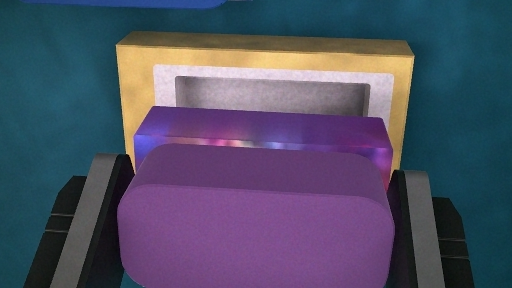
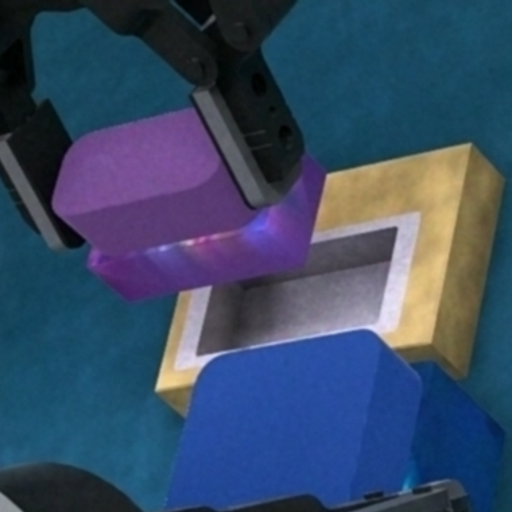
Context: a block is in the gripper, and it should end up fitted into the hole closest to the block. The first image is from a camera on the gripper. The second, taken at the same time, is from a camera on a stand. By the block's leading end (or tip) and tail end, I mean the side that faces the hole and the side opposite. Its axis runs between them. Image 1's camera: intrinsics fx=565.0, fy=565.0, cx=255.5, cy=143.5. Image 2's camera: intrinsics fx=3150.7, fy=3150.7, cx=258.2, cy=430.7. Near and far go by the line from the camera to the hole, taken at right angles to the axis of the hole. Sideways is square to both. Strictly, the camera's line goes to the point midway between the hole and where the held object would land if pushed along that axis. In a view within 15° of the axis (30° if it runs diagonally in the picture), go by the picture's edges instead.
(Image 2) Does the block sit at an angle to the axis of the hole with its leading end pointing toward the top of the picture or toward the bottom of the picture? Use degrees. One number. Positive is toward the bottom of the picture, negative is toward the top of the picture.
-1
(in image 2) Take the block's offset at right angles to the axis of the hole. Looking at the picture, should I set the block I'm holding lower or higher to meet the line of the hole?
higher
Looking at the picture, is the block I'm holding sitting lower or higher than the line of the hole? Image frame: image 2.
lower
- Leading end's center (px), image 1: [264, 164]
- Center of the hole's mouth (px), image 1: [270, 126]
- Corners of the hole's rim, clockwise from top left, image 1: [174, 75], [371, 83], [361, 174], [178, 164]
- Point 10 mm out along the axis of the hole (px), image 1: [268, 138]
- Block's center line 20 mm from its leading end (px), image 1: [259, 201]
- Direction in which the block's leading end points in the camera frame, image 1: [0.07, -0.42, 0.91]
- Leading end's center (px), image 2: [225, 237]
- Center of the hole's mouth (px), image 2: [295, 292]
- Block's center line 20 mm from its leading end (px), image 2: [182, 198]
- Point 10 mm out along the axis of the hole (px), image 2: [275, 273]
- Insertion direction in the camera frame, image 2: [0.56, 0.49, 0.67]
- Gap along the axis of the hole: 33.2 mm
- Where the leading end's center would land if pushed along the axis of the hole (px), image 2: [292, 300]
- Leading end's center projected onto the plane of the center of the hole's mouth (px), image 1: [272, 118]
